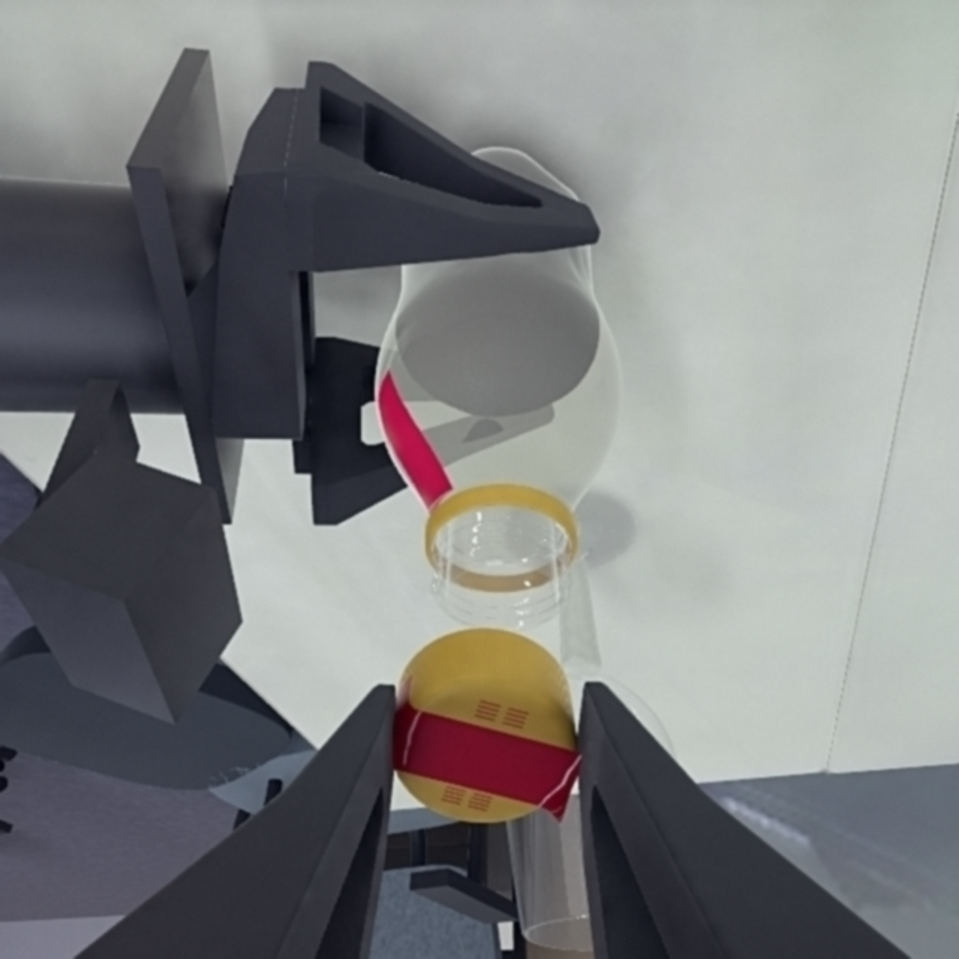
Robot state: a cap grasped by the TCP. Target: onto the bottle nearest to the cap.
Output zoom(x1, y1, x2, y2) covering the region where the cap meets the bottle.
zoom(280, 470, 690, 880)
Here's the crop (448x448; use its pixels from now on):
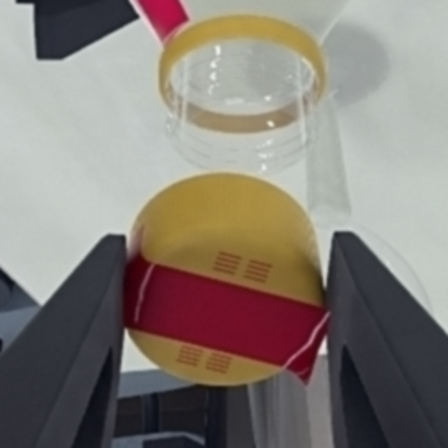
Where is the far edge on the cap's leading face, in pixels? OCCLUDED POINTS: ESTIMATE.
(223, 326)
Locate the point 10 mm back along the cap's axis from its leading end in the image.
(222, 299)
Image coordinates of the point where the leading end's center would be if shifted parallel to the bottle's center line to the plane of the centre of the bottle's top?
(224, 142)
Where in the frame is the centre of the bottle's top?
(243, 142)
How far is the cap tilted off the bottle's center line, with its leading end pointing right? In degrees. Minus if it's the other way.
-1
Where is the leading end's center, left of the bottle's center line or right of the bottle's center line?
Left
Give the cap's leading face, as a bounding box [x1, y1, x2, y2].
[127, 172, 317, 326]
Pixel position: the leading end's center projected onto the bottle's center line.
(244, 252)
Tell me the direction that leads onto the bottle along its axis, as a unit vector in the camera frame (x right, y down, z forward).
[0.02, -0.73, 0.68]
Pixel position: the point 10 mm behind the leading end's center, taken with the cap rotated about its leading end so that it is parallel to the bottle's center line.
(222, 317)
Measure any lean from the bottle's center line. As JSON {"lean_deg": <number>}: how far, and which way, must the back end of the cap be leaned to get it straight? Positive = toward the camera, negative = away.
{"lean_deg": -25}
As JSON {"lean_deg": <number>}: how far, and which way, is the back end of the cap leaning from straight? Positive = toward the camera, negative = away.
{"lean_deg": 25}
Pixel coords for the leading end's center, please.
(222, 253)
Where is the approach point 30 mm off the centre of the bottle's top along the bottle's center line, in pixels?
(244, 314)
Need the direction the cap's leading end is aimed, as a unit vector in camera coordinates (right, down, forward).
[0.01, -0.37, 0.93]
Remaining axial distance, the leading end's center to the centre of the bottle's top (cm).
2.0 cm
